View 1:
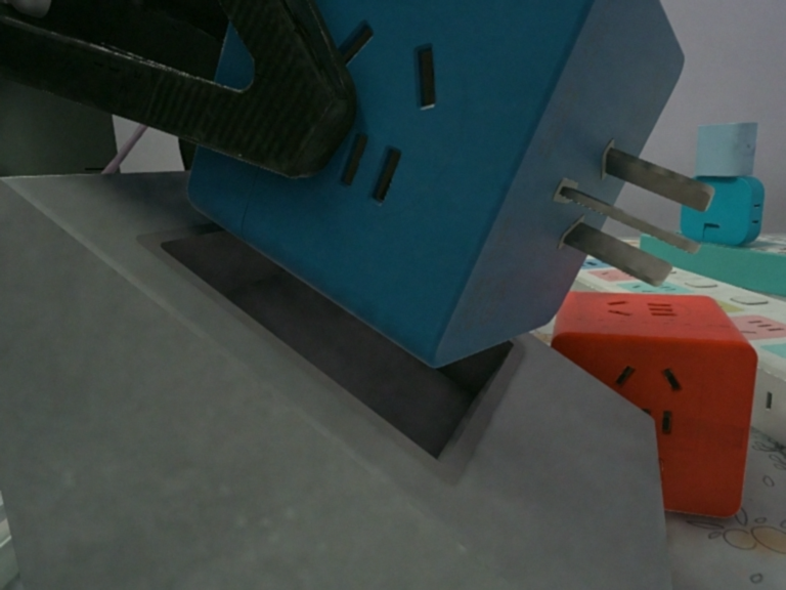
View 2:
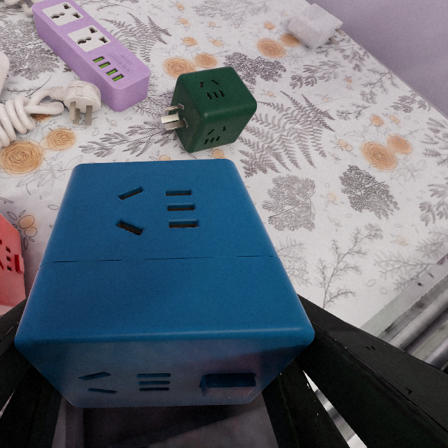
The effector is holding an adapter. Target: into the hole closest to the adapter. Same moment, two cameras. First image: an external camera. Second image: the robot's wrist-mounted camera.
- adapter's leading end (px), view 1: (383,272)
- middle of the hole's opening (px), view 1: (368,303)
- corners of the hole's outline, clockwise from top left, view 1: (155,243), (325,211), (514,344), (443,465)
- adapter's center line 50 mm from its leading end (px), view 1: (482,23)
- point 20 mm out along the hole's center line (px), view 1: (412,226)
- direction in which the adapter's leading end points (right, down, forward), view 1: [-0.36, 0.88, 0.32]
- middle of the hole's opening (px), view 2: (149,334)
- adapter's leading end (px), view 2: (157,318)
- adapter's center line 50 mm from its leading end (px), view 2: (157,242)
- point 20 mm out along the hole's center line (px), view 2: (148,305)
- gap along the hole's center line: 9.5 mm
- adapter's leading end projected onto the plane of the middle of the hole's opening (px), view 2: (157,331)
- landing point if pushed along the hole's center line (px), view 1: (362,308)
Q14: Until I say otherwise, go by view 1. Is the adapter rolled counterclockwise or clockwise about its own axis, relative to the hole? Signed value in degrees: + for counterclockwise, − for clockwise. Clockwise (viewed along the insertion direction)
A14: -13
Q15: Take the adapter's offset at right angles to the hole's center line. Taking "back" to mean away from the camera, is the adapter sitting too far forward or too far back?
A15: too far forward
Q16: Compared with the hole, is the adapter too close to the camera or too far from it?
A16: Too close
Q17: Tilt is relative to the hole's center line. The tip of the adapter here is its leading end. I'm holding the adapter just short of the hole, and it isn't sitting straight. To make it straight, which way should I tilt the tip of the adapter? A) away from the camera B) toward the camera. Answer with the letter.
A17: A
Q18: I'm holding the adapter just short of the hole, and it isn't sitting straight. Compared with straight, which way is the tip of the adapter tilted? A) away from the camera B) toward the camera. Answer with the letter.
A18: B
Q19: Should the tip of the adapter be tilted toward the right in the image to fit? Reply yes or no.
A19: no
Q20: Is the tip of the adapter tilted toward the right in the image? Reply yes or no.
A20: yes
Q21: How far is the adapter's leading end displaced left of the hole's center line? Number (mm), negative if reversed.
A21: 0.5
